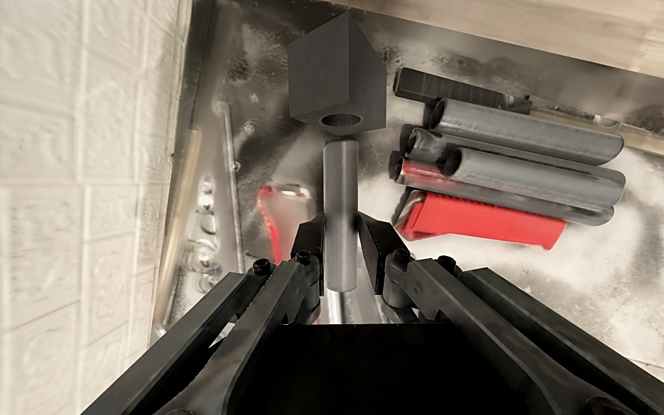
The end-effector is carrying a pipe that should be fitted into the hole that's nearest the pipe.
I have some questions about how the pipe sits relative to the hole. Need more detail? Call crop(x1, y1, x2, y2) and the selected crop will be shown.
crop(230, 90, 430, 290)
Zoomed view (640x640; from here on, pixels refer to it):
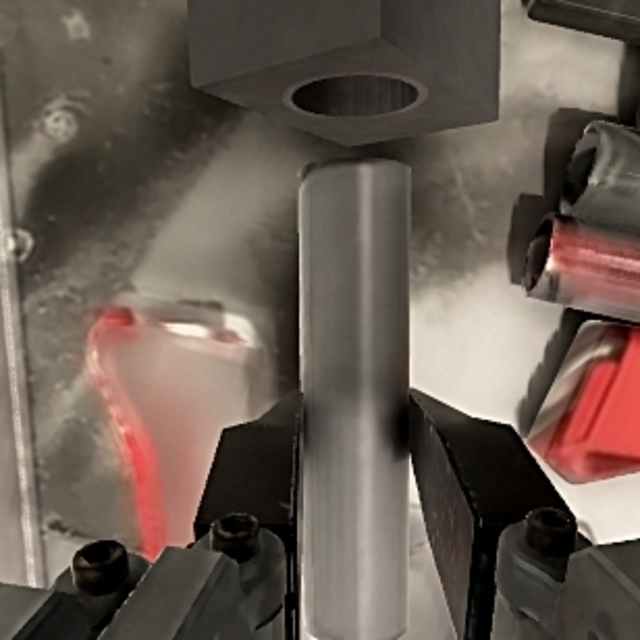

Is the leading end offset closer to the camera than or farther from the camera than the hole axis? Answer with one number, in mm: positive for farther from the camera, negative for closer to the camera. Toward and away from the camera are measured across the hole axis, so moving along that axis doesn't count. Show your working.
Leading end at (354, 171), hole at (354, 98)
Gap along the axis ≈ 15.7 mm
Pushed straight in, it lands at (353, 87)
Its miss has a component of 10.5 px closer to the camera
Scale that way ≈ 1.68 px/mm
Offset = 10.5 / 1.68 = 6.2 mm
Answer: -6.2

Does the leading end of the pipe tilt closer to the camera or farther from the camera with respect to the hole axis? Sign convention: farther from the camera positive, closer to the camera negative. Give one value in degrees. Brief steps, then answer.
If it were straight, the pipe would be seen about 79° from end-on
It's seen about 77° from end-on
Its back end leans 79 - 77 = 2° closer to the camera, so its leading end points farther from the camera
Answer: 2

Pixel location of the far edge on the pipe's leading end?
(354, 183)

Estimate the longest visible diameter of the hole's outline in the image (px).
128 px

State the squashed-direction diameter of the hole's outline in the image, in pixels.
41 px
